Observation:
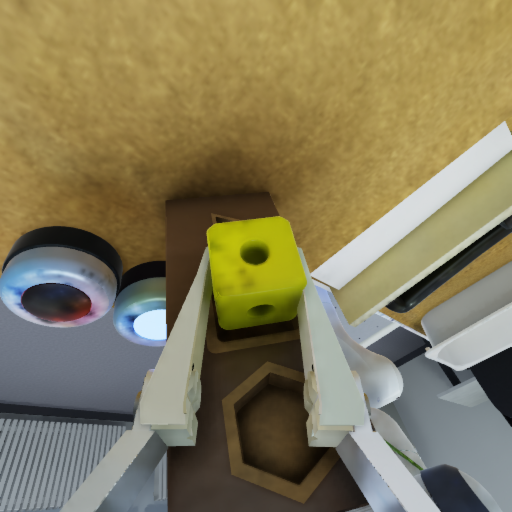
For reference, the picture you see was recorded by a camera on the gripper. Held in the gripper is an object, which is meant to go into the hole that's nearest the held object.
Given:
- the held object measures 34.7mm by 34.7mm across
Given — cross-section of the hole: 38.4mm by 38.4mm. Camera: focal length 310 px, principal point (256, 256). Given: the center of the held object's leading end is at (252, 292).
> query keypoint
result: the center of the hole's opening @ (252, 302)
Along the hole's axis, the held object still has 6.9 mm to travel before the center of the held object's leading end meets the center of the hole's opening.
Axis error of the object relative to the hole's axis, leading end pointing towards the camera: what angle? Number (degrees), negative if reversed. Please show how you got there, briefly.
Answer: Leading end at (252, 292)
30 mm back along its center line: (254, 258)
If it were straight, that would be at (254, 245)
The difference has a component of 11.2 px nearer to the camera
At about 1.7 px/mm, that's 11.2 / 1.7 = 6.6 mm
Its rear end leans asin(6.6 / 30) = 13° that way, so its leading end points further from the camera
Answer: -13

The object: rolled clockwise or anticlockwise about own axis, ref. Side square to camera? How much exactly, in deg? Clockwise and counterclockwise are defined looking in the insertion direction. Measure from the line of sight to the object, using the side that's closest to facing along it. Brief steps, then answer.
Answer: Across its leading end, its midline runs from (216, 297) to (287, 287)
Square to the camera, that would run from (216, 290) to (288, 294)
So it's rolled about 13° anticlockwise
Answer: Anticlockwise, 13 degrees

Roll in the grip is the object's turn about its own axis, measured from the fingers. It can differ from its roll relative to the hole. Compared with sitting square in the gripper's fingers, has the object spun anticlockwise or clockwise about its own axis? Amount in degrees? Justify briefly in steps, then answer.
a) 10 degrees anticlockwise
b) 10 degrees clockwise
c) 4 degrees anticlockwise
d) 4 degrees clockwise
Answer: Across its leading end, its midline runs from (216, 297) to (287, 287)
Square in the fingers, that would run from (216, 291) to (288, 293)
So it's rolled about 10° anticlockwise
Answer: a
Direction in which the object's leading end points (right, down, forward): [-0.03, 0.55, 0.83]
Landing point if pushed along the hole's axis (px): (252, 301)
